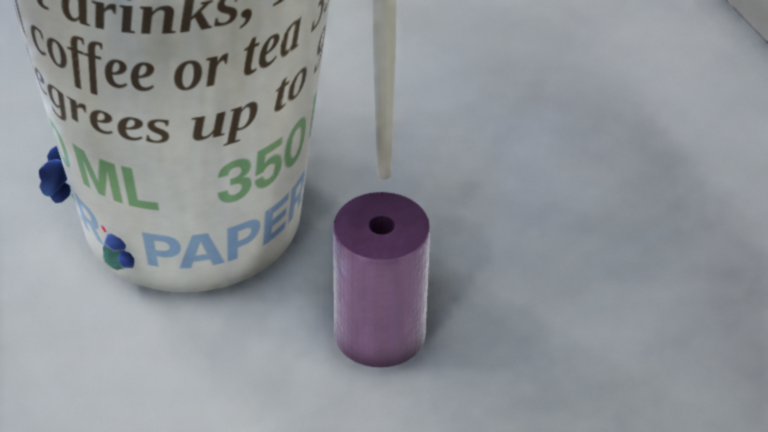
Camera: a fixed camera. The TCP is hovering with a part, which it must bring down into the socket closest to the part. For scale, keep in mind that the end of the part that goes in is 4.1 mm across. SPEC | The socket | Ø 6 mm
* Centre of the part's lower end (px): (384, 175)
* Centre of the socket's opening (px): (381, 225)
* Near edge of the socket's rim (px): (381, 234)
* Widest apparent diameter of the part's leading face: 14 px
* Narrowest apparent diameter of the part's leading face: 10 px
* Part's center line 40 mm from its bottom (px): (384, 45)
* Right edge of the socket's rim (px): (394, 225)
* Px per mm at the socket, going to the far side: 3.0
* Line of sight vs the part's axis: 45°
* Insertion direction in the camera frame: [-0.01, 0.71, 0.71]
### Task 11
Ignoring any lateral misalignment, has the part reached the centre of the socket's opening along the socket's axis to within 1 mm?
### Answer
No
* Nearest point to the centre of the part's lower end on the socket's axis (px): (382, 205)
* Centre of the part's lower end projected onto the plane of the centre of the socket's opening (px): (383, 195)
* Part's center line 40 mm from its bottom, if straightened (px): (386, 43)
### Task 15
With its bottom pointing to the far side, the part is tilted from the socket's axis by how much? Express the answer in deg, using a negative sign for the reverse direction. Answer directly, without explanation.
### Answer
+1
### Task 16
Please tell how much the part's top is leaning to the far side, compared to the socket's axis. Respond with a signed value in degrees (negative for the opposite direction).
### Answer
-1
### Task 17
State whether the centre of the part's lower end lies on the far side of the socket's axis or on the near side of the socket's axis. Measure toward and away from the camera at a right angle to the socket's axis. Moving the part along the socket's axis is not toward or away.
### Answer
Far side
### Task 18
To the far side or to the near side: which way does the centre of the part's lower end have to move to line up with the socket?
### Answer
Near side
